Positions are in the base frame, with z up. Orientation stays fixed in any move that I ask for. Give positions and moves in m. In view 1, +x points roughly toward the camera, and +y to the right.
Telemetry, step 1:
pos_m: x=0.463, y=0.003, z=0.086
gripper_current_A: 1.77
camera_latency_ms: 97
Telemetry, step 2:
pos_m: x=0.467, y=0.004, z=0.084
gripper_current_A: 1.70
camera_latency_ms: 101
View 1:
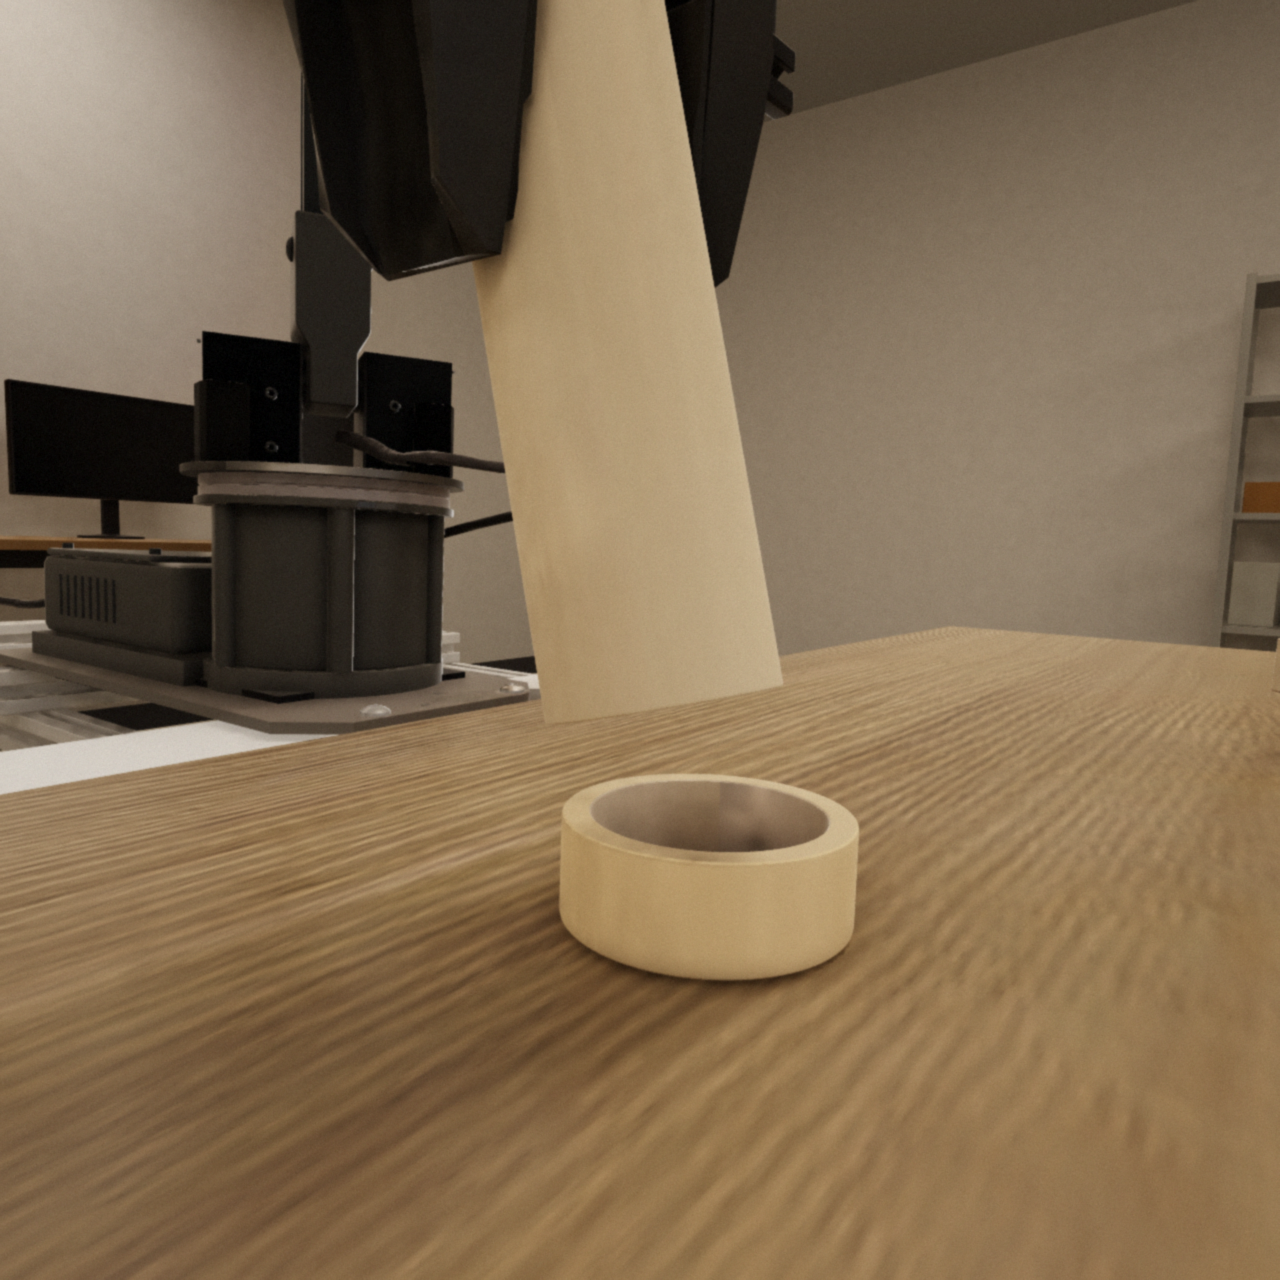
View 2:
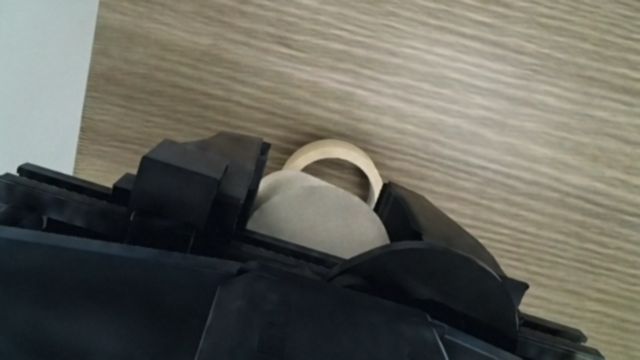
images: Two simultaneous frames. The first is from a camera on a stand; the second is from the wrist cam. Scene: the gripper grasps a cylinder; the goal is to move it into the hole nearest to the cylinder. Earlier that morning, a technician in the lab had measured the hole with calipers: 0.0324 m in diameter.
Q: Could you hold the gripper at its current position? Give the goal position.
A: x=0.467, y=0.004, z=0.084

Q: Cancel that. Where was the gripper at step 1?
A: x=0.463, y=0.003, z=0.086
